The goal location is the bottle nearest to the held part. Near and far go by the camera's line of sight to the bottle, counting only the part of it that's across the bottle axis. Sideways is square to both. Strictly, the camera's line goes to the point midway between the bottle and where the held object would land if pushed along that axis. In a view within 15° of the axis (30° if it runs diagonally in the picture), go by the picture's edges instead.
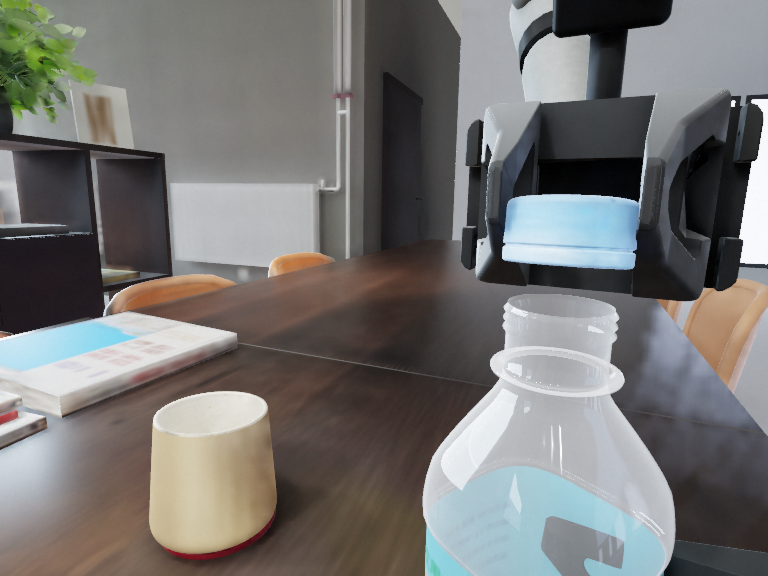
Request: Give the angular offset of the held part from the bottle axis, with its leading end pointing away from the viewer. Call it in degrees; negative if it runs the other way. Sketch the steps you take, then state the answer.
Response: If it were straight, the held part would be seen about 83° from end-on
It's seen about 88° from end-on
Its back end leans 88 - 83 = 5° away from the viewer, so its leading end points toward the viewer
Final answer: -5

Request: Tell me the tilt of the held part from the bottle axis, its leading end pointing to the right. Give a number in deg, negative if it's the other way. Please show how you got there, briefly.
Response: Leading end at [564, 264]
10 mm back along its center line: [568, 223]
If it were straight, that would be at [568, 223]
The difference has a component of 0.5 px to the right
At about 4.35 px/mm, that's 0.5 / 4.35 = 0.1 mm
Its back end leans asin(0.1 / 10) = 1° that way, so its leading end points to the left
Final answer: -1

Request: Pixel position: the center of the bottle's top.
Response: [559, 306]

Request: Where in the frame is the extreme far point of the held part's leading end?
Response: [564, 262]

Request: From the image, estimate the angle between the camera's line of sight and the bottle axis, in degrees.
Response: 78

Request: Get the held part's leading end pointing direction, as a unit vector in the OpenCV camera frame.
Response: [-0.06, 0.99, 0.11]

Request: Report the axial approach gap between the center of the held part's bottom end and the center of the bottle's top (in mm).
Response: 10.4

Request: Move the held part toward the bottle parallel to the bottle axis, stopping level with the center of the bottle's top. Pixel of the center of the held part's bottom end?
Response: [561, 304]
